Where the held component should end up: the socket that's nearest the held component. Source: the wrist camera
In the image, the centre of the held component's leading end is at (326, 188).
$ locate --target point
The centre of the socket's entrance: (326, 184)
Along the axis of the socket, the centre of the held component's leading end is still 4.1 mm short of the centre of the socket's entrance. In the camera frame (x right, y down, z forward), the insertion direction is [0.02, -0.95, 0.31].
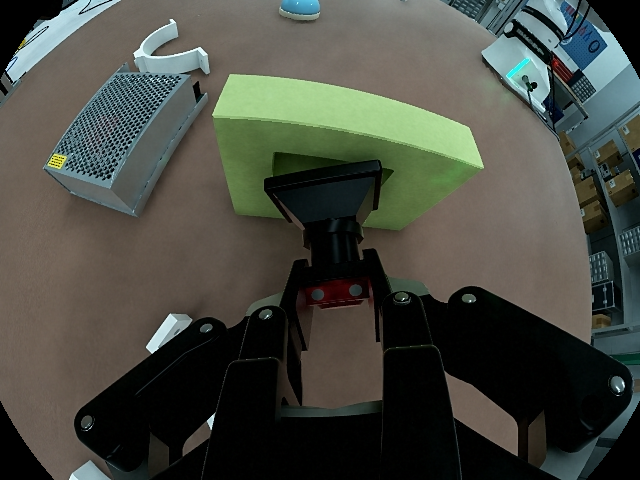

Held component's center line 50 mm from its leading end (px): (338, 291)
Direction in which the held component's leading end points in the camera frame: [-0.10, -0.94, 0.32]
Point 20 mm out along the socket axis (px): (325, 220)
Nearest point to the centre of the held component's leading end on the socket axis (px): (326, 191)
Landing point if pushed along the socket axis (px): (326, 181)
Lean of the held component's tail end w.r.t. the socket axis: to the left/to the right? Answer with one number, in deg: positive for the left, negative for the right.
-7
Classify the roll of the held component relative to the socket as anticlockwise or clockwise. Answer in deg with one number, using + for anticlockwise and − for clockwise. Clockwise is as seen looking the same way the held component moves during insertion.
21
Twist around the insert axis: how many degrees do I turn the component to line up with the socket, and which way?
21°, clockwise
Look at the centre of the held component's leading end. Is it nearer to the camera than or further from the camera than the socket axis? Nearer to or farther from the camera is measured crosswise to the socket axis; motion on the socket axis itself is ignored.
Nearer
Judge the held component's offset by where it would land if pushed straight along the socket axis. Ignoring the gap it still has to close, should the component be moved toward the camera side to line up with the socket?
No
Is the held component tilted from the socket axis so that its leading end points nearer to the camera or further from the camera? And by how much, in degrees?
0 degrees
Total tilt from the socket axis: 7 degrees
